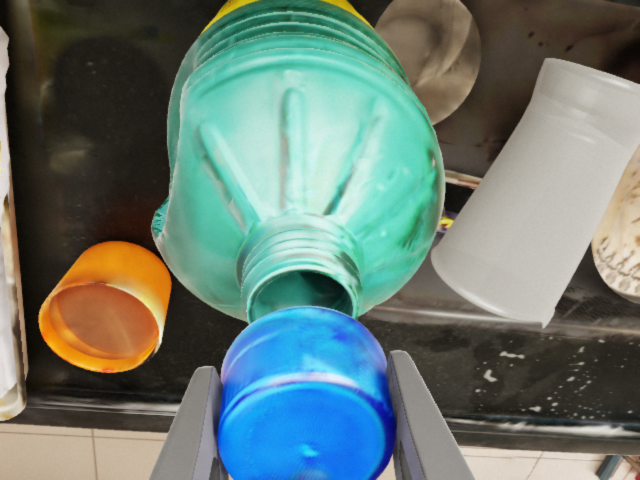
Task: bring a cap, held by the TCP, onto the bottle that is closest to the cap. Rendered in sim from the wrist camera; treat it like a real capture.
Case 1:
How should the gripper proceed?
Swing the cap's back end 7 degrees farther from the camera, pivoting on its leading end. Shift the cap 2 mm closer to the camera. Then push it straight on.
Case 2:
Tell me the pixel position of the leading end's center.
(304, 373)
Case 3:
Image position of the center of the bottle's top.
(303, 314)
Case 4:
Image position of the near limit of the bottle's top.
(300, 267)
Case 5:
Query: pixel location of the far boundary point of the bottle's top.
(305, 356)
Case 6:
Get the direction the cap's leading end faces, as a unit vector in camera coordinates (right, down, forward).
[-0.06, -0.42, 0.91]
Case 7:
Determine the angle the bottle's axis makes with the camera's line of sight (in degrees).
40 degrees
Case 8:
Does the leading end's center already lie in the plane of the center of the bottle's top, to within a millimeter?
No
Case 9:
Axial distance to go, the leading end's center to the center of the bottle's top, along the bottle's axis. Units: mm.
17 mm
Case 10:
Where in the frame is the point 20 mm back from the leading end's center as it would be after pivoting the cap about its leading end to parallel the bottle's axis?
(309, 456)
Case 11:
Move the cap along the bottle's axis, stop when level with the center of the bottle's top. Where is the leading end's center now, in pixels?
(302, 320)
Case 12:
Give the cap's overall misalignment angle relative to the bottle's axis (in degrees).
7 degrees
